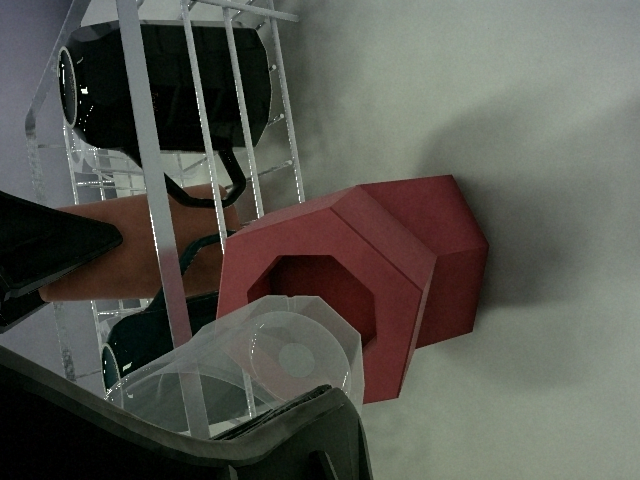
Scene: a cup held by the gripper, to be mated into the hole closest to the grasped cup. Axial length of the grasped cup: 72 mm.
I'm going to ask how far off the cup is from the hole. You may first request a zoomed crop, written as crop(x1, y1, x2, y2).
crop(150, 170, 460, 480)
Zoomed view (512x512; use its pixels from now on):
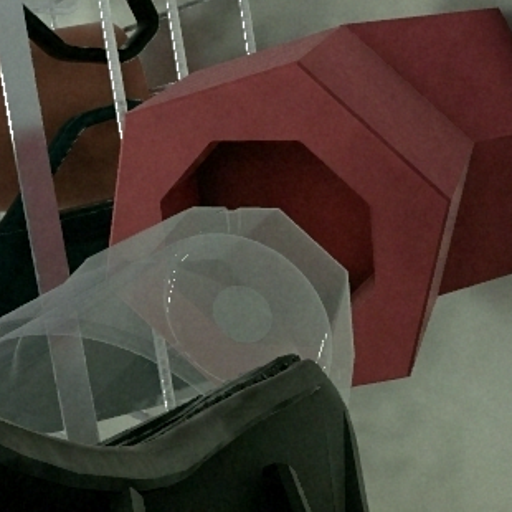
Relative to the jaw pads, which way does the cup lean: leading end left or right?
Right
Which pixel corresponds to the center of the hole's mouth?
[265, 245]
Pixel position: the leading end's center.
[246, 308]
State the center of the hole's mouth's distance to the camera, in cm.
24.1 cm
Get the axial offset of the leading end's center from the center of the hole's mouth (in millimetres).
31.7 mm
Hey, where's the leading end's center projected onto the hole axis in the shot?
[219, 303]
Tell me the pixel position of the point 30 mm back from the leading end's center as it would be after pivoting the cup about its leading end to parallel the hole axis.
[192, 382]
